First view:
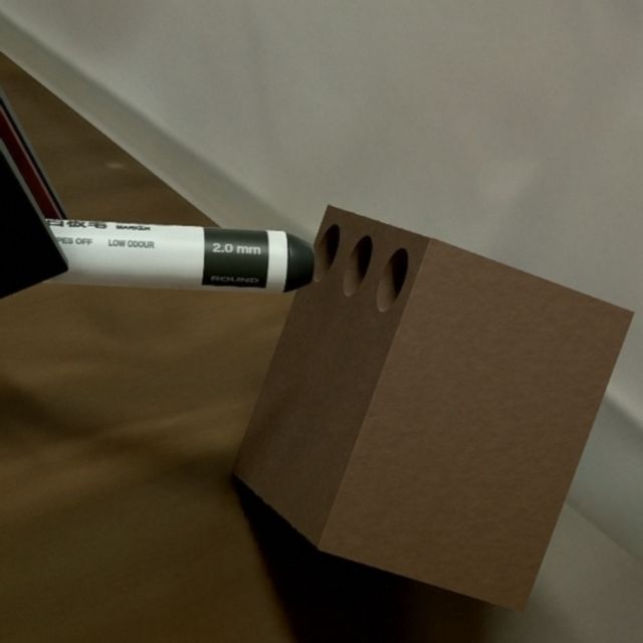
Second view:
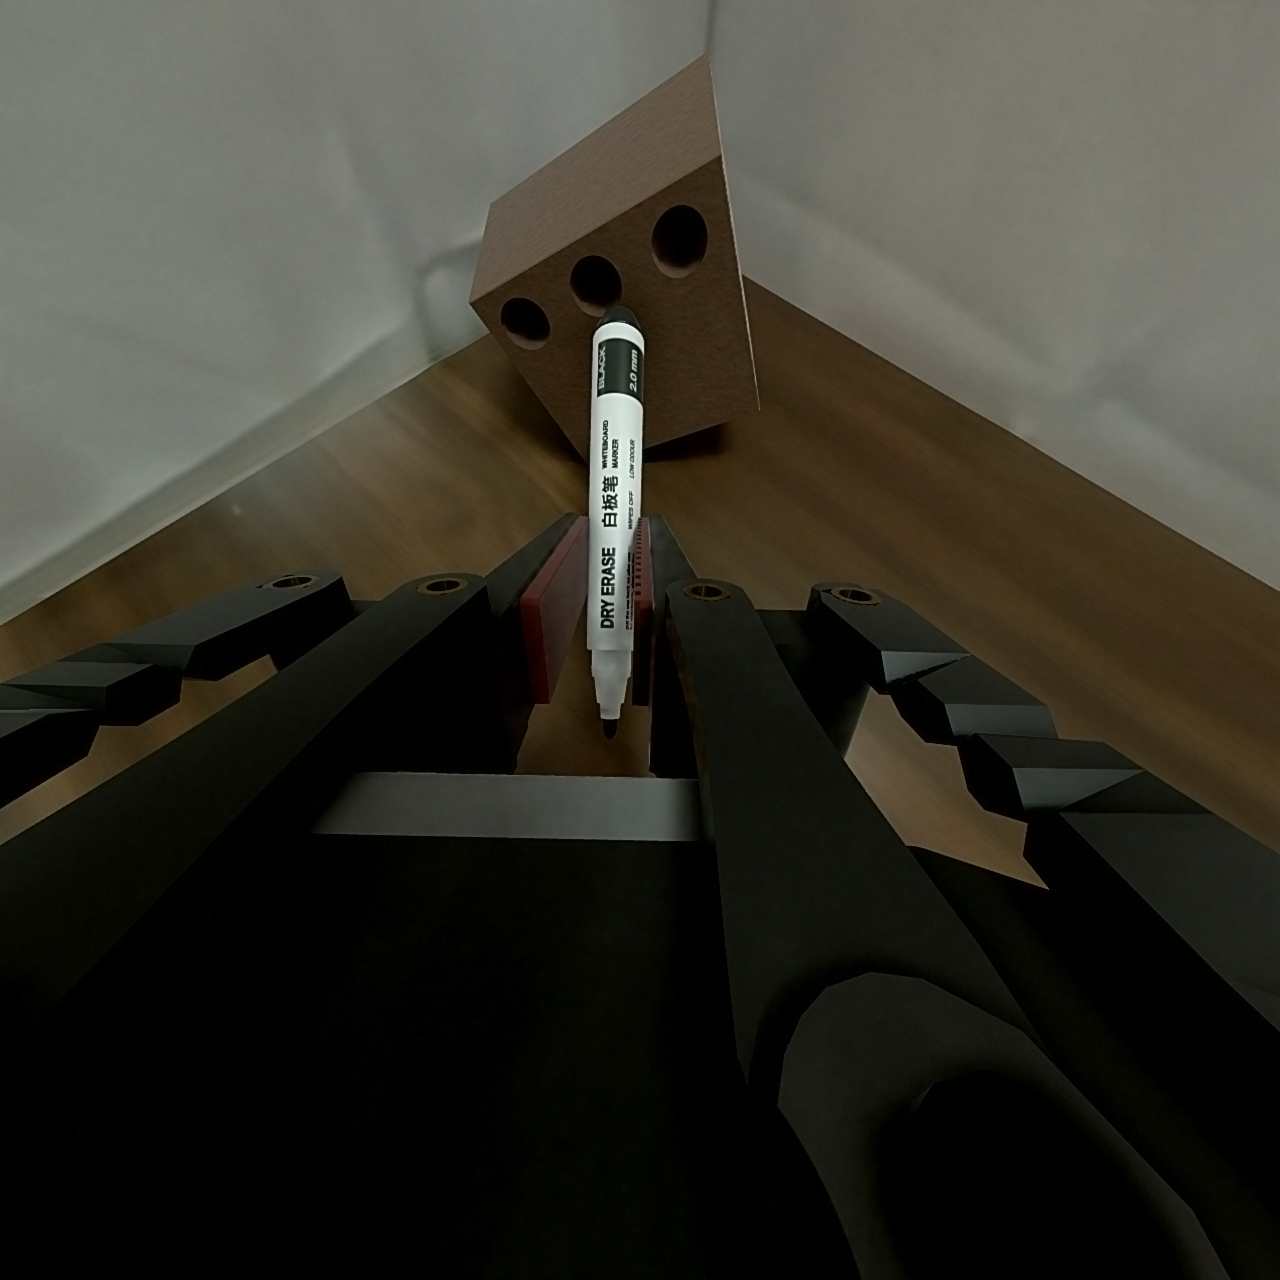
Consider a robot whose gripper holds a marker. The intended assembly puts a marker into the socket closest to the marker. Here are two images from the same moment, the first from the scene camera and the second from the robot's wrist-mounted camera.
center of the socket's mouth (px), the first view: (357, 265)
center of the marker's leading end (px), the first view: (312, 263)
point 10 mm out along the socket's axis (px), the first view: (324, 253)
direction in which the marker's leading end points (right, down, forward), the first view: [0.99, 0.04, 0.15]
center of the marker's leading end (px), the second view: (619, 318)
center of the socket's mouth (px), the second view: (596, 288)
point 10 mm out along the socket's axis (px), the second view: (594, 307)
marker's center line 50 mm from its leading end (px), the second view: (615, 471)
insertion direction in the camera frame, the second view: [0.00, -0.94, 0.33]
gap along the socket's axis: 15 mm
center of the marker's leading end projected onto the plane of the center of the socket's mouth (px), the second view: (620, 289)
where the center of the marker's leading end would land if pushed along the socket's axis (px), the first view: (361, 281)

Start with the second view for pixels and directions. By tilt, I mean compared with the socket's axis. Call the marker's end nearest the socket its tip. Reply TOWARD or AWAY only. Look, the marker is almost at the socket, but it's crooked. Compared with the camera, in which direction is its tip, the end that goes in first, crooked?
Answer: TOWARD

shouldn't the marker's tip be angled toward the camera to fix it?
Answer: no

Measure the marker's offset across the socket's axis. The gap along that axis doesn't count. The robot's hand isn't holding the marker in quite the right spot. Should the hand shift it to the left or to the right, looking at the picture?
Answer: It should shift it to the left.

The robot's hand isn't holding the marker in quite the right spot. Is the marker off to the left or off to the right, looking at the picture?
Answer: It's off to the right.

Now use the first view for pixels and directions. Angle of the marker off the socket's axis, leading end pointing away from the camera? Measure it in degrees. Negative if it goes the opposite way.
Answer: -9

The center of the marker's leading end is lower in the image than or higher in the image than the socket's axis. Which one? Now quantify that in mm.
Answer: lower, 4 mm

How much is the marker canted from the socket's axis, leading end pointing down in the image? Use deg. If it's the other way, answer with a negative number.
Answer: -17

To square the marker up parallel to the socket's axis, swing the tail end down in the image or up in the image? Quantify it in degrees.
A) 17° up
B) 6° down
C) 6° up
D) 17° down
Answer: A
